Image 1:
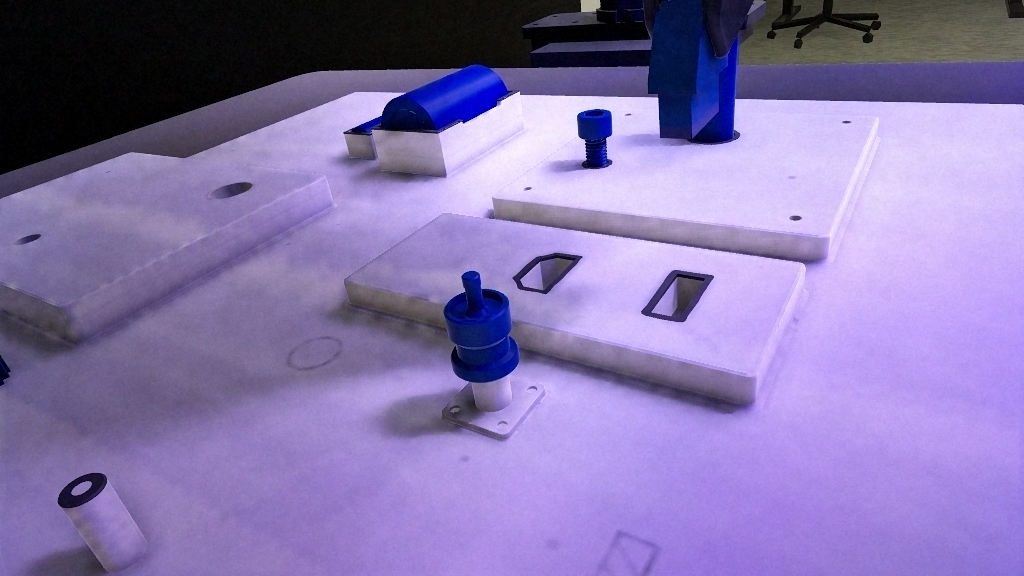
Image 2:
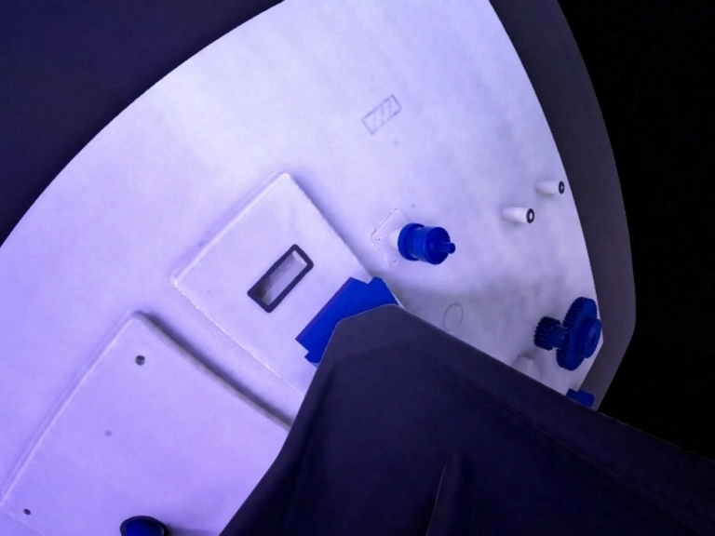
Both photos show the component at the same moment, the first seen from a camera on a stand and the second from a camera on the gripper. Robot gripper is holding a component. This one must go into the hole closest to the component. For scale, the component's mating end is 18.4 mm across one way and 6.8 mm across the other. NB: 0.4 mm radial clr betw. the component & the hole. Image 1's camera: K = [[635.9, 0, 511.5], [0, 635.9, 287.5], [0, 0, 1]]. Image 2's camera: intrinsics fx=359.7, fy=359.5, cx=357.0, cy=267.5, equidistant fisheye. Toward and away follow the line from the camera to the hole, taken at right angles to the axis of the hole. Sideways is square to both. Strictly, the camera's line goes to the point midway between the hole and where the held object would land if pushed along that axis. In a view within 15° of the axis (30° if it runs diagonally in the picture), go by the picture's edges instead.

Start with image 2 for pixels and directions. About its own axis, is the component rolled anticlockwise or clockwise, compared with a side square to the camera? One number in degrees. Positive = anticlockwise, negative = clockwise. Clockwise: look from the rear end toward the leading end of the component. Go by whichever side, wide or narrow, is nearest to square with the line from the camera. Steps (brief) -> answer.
Across its leading end, its midline runs from [304, 347] to [358, 286]
Square to the camera, that would run from [310, 351] to [353, 281]
So it's rolled about 12° clockwise
So: -12

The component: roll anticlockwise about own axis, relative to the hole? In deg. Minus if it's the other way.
+1

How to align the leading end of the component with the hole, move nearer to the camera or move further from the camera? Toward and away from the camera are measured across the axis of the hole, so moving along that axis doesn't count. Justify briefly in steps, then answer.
Image 2: leading end at [331, 316], hole at [281, 278]
Image 1: leading end at [690, 124], hole at [678, 294]
Let g be the gap along the axis, d the offset away from image 2's camera, and s the offset downward in image 2
s ≈ 1.7 mm
In image 2 it looks 13.8 mm out along the axis: 0.38 g + 0.92 d - 0.02 s = 13.8
In image 1 it looks 36.2 mm out along the axis: 0.85 g + 0.06 d + 0.52 s = 36.2
Solving: g = 41.7 mm, d = -2.2 mm
So: Further
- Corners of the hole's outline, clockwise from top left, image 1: [677, 273], [705, 278], [679, 318], [648, 312]
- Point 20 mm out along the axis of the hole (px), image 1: [678, 220]
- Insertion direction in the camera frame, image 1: [0.13, 0.86, 0.50]
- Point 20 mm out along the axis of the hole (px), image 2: [305, 292]
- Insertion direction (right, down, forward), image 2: [-0.52, -0.17, 0.84]
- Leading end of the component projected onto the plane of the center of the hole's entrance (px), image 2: [273, 279]
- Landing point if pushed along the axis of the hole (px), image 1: [688, 291]

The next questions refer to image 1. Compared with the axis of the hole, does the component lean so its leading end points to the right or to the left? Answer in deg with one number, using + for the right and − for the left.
+1
